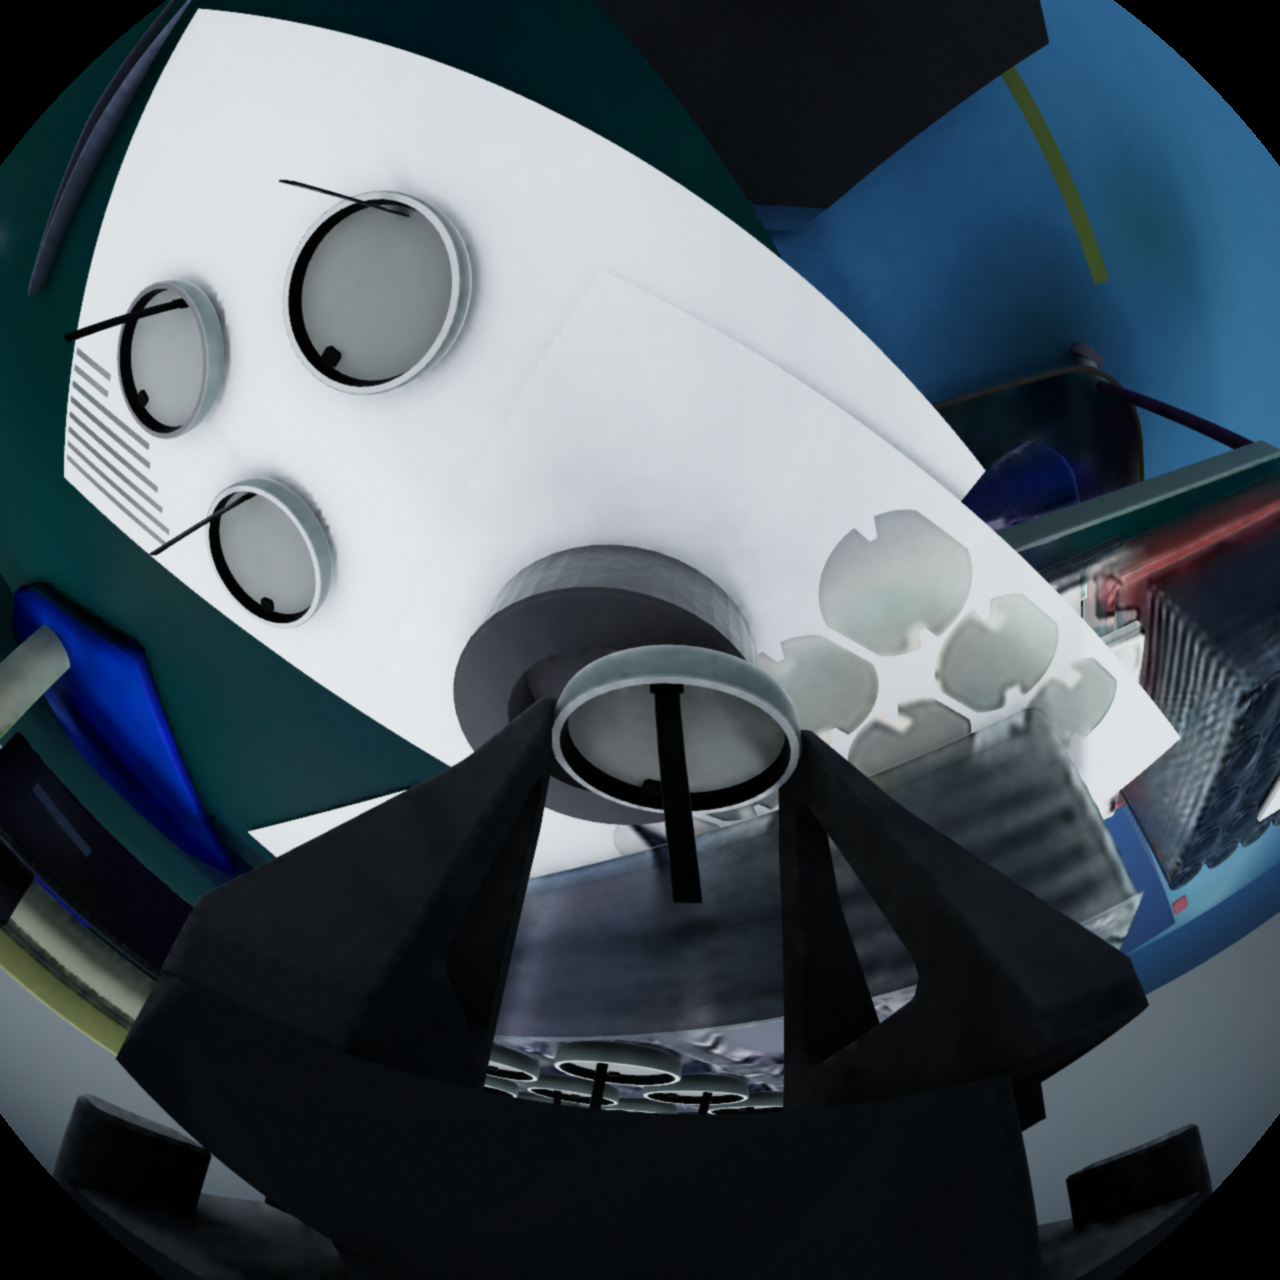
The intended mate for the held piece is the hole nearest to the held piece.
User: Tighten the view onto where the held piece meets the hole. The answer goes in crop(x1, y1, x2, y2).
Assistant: crop(360, 410, 1000, 1050)
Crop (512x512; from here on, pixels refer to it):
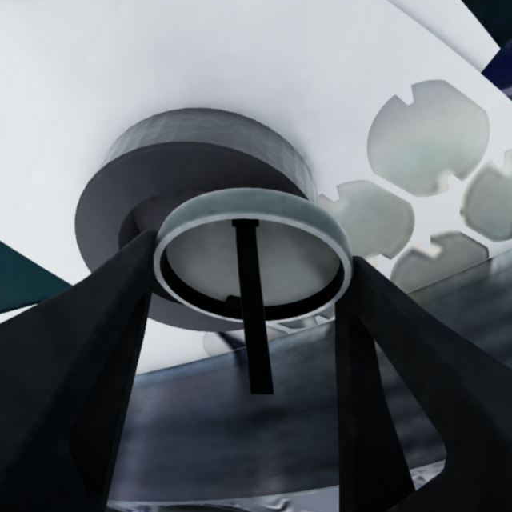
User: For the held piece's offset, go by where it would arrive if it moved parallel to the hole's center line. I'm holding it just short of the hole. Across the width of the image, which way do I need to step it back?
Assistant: To the left.
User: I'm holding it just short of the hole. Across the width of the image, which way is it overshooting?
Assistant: To the right.
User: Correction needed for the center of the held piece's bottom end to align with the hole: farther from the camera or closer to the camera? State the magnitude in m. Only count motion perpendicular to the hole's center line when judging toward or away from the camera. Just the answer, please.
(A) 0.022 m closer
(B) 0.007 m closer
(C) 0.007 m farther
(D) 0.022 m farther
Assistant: D
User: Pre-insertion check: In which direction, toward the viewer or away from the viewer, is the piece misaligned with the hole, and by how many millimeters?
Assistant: Toward the viewer, 22 mm
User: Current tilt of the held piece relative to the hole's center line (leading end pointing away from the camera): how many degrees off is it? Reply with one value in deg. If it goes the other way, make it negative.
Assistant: -11.2
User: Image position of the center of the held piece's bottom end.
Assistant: [253, 248]
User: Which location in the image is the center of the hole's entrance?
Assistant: [195, 256]
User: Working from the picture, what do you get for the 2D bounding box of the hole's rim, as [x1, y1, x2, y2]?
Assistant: [118, 190, 276, 307]
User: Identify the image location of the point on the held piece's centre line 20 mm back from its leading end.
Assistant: [247, 319]
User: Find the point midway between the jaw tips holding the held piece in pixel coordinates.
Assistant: [251, 264]
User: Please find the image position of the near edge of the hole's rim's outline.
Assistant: [201, 191]
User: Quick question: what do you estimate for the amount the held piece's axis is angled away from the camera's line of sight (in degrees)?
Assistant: 53.5
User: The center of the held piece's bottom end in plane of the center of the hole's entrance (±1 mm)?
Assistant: No
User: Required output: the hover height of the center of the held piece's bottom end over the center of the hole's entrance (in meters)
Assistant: 0.017
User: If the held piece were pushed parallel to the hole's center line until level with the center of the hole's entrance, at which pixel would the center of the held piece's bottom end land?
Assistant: [256, 206]
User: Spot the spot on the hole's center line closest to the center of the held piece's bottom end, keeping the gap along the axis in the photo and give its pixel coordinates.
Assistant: [186, 297]
